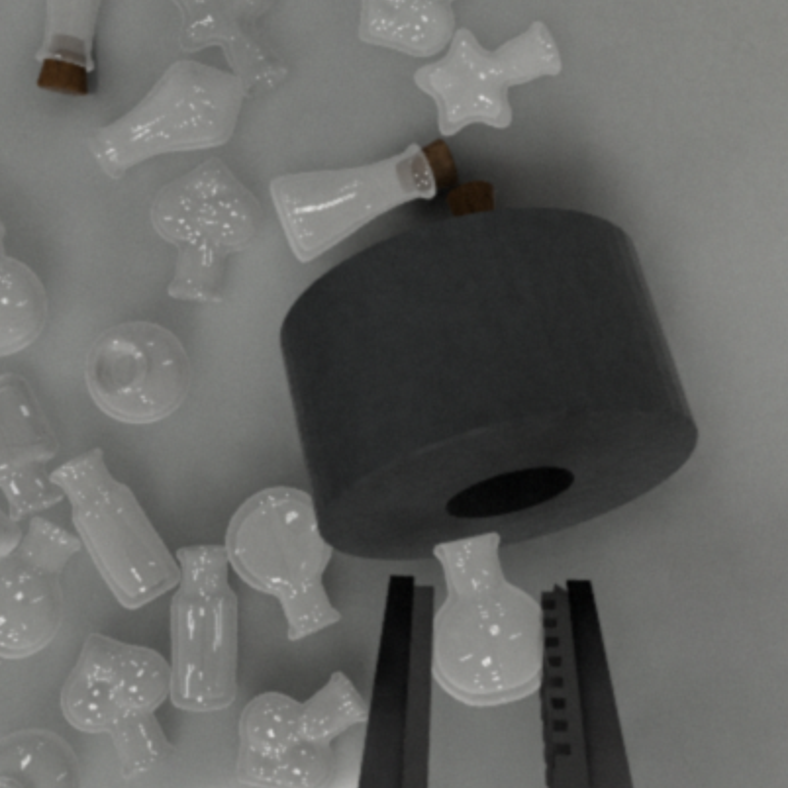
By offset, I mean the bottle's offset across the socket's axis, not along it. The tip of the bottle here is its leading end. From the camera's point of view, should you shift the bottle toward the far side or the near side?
The far side

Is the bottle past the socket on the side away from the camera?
No

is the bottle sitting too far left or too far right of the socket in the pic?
too far left

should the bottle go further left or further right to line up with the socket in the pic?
further right

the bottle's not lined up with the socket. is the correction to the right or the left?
to the right

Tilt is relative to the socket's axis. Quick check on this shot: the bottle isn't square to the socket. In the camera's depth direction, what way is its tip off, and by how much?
Toward the camera, 15°

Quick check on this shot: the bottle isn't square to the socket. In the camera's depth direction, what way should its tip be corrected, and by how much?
Away from the camera, 15°

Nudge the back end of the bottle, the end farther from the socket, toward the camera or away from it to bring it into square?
Toward the camera
